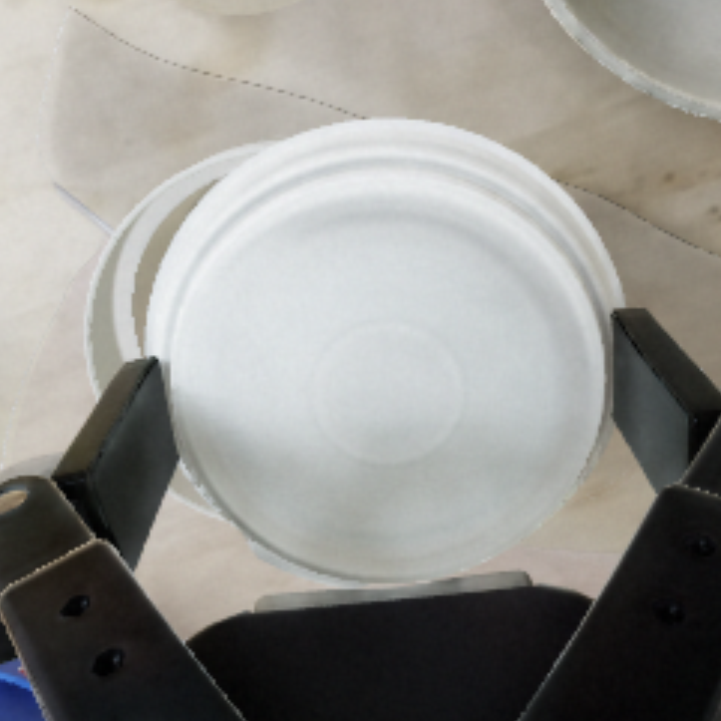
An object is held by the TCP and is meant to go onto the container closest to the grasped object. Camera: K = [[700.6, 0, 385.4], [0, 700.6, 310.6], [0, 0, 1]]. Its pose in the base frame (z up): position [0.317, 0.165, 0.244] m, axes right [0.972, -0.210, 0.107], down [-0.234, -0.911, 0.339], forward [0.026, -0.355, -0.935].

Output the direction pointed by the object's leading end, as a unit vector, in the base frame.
[0.09, -0.11, -0.99]
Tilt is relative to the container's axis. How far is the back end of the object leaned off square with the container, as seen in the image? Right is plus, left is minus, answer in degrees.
-6°
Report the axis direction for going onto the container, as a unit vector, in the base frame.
[0.00, 0.00, -1.00]
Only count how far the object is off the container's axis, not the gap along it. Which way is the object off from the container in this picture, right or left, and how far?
Right, 18.4 mm
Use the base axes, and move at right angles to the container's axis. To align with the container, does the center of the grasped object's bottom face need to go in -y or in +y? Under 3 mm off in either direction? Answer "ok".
ok
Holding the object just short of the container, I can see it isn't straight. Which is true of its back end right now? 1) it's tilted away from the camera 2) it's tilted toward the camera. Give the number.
2
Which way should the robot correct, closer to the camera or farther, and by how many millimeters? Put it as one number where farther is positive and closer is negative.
+2.2 mm
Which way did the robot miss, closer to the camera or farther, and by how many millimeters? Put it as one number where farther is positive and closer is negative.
-2.2 mm
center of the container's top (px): [296, 356]
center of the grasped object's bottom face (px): [385, 373]
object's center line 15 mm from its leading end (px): [385, 402]
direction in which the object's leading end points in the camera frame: [0.00, -0.26, 0.97]
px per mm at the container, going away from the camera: 4.1
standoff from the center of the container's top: 18.7 mm
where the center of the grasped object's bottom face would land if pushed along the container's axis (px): [376, 339]
